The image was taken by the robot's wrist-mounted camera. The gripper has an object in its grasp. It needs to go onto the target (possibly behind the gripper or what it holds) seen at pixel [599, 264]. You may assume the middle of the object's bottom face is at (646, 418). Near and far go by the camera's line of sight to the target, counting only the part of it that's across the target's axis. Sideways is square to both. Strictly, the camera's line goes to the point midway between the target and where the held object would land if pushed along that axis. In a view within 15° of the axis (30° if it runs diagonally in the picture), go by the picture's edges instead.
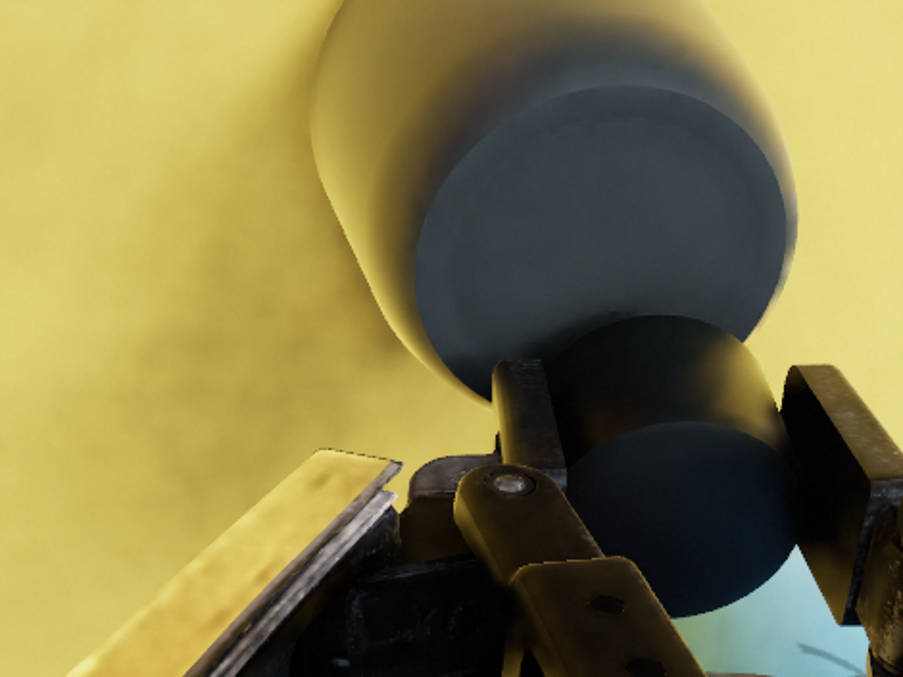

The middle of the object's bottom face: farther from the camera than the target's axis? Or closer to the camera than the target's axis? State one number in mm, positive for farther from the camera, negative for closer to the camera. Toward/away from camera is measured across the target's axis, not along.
25

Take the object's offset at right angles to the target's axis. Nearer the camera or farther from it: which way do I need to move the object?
Nearer the camera.

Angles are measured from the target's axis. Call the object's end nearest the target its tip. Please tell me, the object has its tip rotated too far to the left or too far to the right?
Too far to the right.

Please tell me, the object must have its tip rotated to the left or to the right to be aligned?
To the left.

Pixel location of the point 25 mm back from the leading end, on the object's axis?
(671, 520)

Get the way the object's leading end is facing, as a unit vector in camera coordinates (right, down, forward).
[0.04, -0.60, 0.80]

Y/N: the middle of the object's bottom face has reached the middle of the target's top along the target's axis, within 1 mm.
no

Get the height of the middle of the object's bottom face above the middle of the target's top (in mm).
6 mm

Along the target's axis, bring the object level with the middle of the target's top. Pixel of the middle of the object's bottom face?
(636, 398)

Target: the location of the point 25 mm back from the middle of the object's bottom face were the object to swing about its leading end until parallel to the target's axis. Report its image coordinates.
(694, 515)

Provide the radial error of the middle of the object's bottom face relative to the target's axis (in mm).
25 mm
